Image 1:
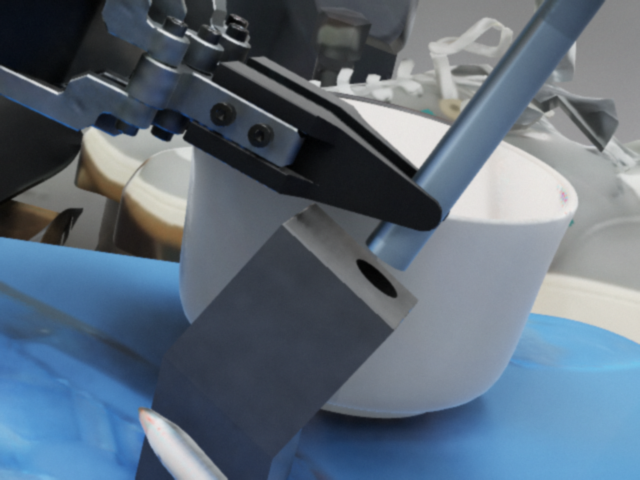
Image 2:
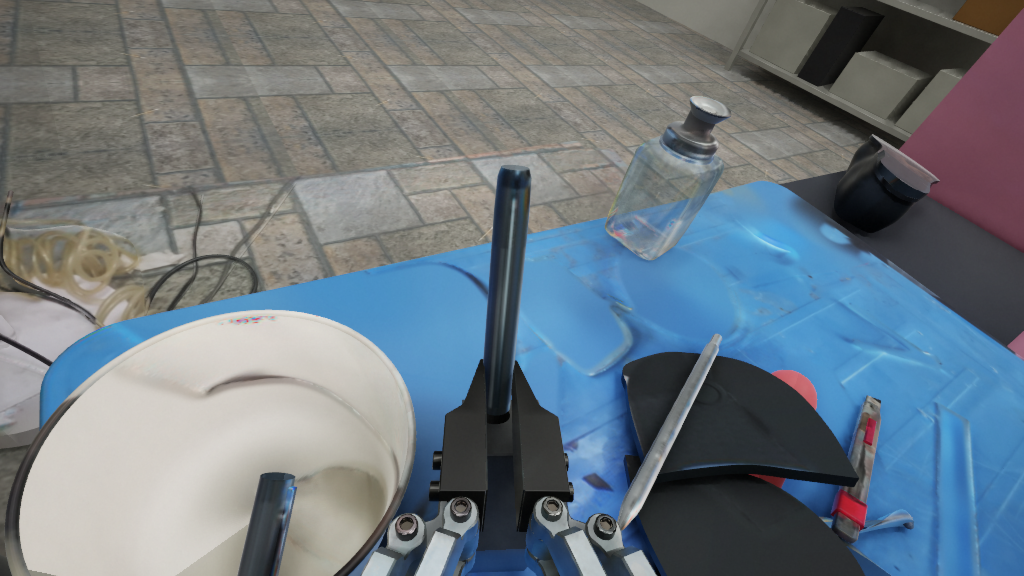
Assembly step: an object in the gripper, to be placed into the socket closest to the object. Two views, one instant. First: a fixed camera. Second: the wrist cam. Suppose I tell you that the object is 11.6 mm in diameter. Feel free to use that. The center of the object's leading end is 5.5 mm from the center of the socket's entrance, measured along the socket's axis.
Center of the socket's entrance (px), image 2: (493, 414)

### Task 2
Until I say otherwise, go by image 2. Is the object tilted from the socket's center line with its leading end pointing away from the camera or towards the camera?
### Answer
Away

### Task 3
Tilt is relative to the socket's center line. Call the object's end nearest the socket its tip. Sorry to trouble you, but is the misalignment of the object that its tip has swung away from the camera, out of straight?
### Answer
Yes

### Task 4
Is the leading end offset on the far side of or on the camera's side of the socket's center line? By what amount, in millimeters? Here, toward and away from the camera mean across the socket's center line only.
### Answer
Camera's side, 2.1 mm

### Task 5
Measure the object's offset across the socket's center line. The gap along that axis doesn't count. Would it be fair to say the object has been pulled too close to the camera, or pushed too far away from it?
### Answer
pulled
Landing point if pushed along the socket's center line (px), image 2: (494, 417)
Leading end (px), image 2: (495, 405)
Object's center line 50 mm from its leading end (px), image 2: (505, 287)
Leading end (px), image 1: (385, 255)
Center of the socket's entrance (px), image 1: (376, 278)
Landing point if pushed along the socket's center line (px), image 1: (370, 272)
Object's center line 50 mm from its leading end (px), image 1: (512, 84)
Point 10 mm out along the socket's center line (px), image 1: (405, 248)
